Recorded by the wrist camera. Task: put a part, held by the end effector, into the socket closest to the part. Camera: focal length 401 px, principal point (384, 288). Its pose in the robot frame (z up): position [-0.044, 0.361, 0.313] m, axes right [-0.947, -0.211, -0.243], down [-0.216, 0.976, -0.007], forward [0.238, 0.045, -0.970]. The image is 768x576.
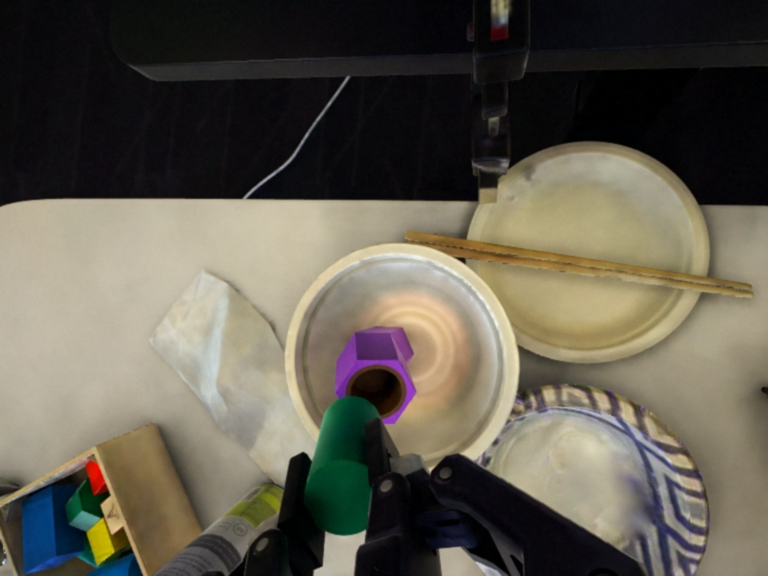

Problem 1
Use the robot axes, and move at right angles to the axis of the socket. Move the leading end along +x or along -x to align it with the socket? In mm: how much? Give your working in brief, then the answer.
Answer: Move right ≈ 14.6 mm, along [-0.90, -0.29, -0.31]
Move to the far side ≈ 0.9 mm, along [-0.22, 0.94, -0.26]
x: 14.6 × -0.9 + 0.9 × -0.22 = -13.3 mm
So: -x, 13.3 mm
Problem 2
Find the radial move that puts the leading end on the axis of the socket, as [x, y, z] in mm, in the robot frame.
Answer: [-13.4, -3.4, -4.8]
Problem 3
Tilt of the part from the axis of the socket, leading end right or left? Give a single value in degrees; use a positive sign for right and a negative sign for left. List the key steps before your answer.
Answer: Leading end at (351, 423)
50 mm back along its center line: (346, 483)
If it were straight, that would be at (353, 496)
The difference has a component of 5.7 px left
At about 2.63 px/mm, that's 5.7 / 2.63 = 2.2 mm
Its back end leans asin(2.2 / 50) = 3° that way, so its leading end points right
So: +3
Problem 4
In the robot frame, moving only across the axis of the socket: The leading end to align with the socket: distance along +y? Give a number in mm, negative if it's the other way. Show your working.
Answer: Move right ≈ 14.6 mm, along [-0.90, -0.29, -0.31]
Move to the far side ≈ 0.9 mm, along [-0.22, 0.94, -0.26]
y: 14.6 × -0.29 + 0.9 × 0.94 = -3.4 mm
So: -3.4
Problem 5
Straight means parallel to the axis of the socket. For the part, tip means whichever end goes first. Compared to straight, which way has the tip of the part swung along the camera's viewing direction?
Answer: Away from the camera
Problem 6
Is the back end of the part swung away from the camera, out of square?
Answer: No
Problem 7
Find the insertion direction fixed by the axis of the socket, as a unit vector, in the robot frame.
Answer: [0.37, -0.17, -0.91]
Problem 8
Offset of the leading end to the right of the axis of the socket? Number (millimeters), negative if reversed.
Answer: -14.6
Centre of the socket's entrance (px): (376, 392)
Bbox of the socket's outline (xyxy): [350, 368, 401, 416]
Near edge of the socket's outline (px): (374, 368)
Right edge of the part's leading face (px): (380, 421)
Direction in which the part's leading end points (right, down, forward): [-0.04, -0.12, 0.99]
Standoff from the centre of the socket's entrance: 30.6 mm
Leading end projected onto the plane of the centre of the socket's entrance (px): (351, 394)
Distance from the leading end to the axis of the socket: 14.6 mm
